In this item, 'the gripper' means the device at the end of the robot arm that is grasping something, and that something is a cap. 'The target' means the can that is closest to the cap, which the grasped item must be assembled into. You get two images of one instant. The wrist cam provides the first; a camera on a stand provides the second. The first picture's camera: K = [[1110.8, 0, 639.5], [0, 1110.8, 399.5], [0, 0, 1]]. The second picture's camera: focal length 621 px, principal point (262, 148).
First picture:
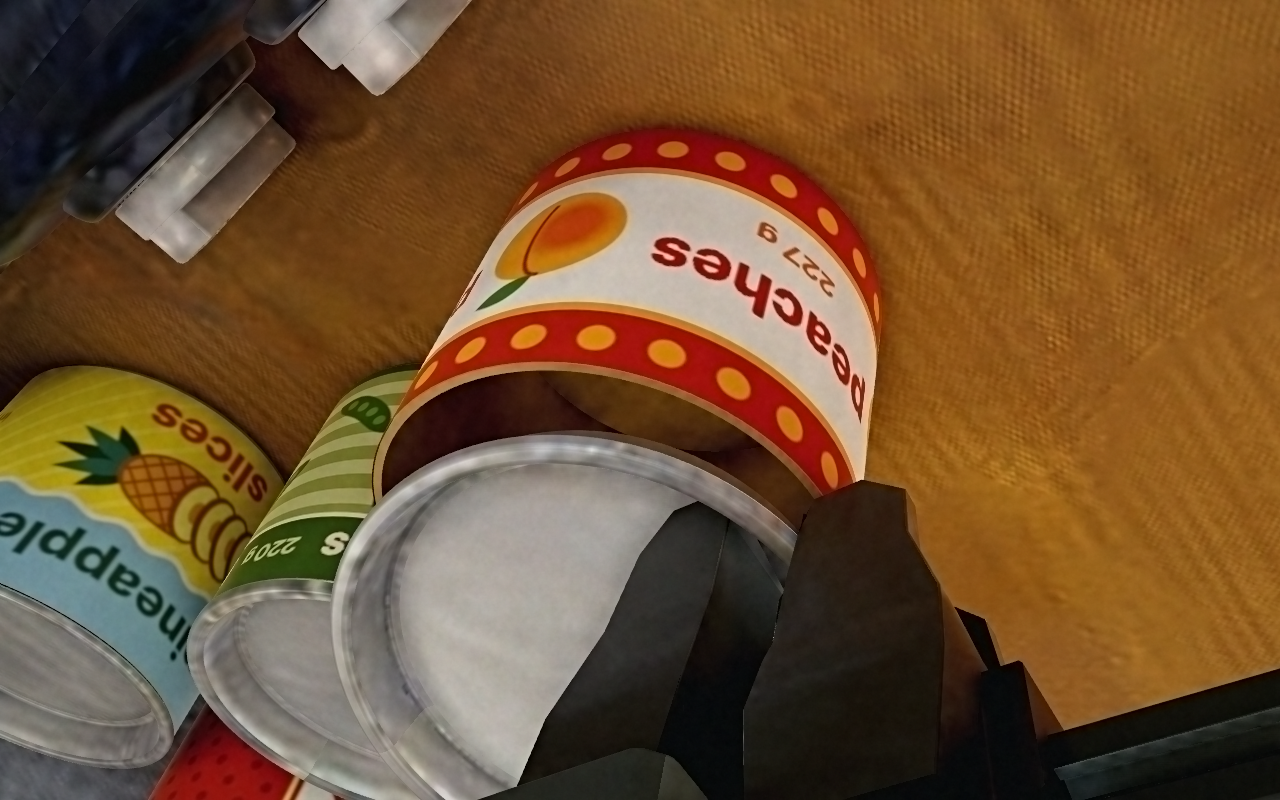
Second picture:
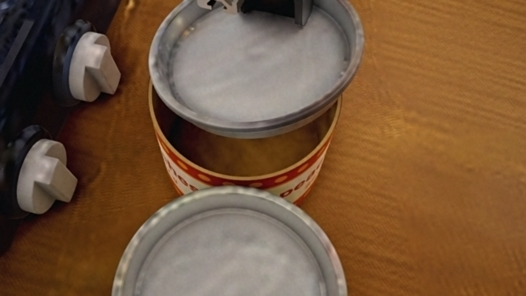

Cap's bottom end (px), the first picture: (610, 642)
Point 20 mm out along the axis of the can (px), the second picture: (245, 59)
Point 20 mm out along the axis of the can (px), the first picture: (561, 674)
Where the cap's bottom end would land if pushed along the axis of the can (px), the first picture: (637, 556)
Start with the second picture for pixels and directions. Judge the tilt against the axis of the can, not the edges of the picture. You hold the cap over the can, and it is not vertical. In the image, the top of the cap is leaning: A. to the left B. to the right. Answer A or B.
A
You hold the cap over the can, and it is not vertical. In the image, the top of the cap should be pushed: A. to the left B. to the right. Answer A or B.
B
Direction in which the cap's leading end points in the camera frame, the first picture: [0.23, -0.44, 0.87]
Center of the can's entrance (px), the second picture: (245, 90)
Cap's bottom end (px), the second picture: (258, 63)
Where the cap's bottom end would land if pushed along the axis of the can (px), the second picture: (257, 84)
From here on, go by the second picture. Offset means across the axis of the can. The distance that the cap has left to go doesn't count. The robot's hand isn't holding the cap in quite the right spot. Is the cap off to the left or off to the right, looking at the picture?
It's off to the right.
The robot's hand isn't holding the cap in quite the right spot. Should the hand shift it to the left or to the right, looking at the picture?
It should shift it to the left.
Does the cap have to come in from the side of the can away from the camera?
Yes
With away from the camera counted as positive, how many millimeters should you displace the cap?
-2.3 mm
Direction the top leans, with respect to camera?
Away from the camera.
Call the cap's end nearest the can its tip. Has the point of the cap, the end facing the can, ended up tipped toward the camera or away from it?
Toward the camera
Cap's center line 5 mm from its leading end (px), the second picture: (256, 52)
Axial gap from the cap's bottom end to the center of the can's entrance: 14.0 mm
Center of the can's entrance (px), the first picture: (604, 548)
